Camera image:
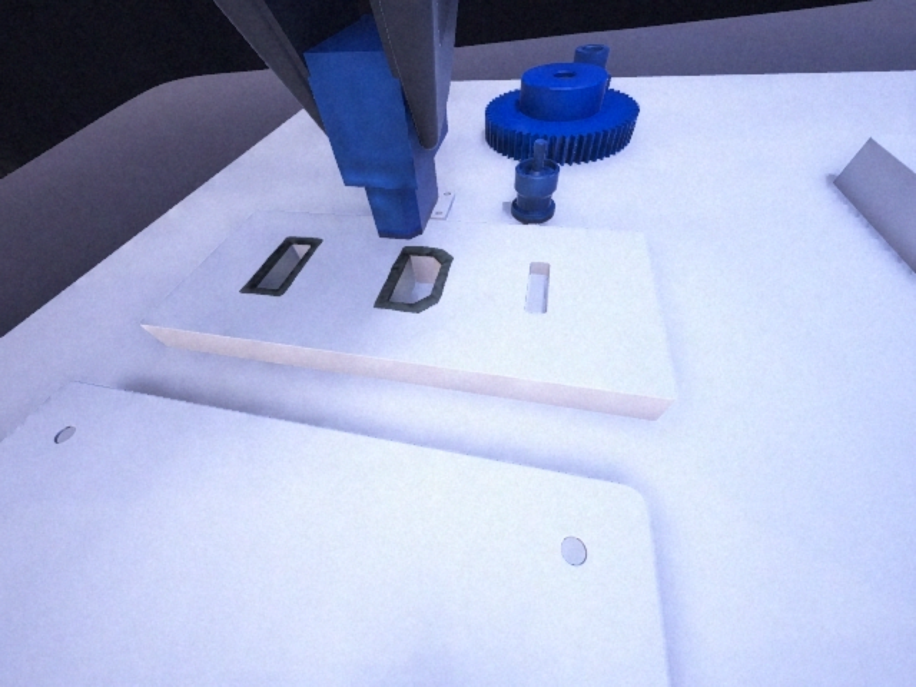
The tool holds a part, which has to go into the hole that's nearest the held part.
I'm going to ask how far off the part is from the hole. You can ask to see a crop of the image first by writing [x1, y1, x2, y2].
[220, 0, 660, 440]
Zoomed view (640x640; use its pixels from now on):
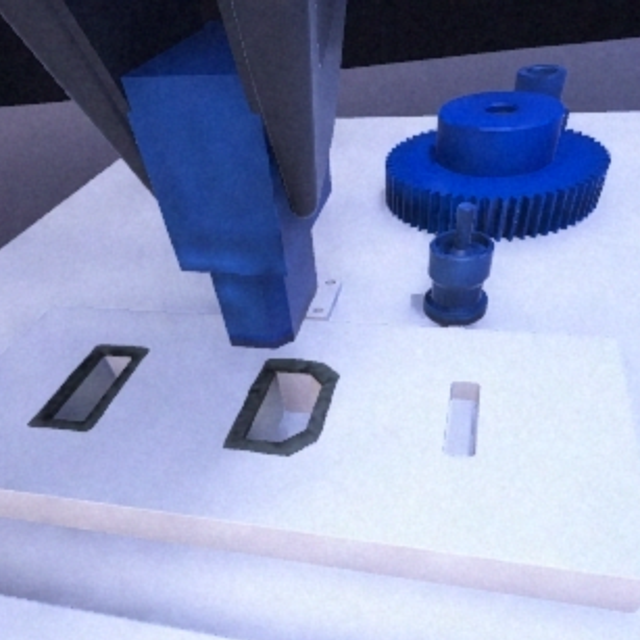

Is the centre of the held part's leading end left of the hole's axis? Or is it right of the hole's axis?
Right

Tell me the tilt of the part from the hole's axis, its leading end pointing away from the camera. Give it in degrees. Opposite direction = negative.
1

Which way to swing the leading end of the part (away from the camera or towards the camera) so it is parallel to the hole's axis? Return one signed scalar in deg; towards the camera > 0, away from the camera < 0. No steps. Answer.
1

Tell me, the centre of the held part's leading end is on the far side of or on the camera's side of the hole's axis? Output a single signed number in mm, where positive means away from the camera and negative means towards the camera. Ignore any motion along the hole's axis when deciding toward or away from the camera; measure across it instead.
-2.5

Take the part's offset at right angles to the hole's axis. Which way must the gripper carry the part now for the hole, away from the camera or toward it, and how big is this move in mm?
Away from the camera, 2.5 mm.

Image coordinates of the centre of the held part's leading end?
x=279, y=310

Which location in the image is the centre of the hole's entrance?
x=286, y=402

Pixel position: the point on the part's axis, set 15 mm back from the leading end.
x=255, y=187

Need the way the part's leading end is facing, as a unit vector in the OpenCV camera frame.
[0.06, 0.60, 0.80]

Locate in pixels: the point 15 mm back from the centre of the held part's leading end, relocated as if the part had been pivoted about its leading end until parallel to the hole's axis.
x=254, y=186

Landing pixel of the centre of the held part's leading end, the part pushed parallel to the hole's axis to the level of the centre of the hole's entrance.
x=298, y=410
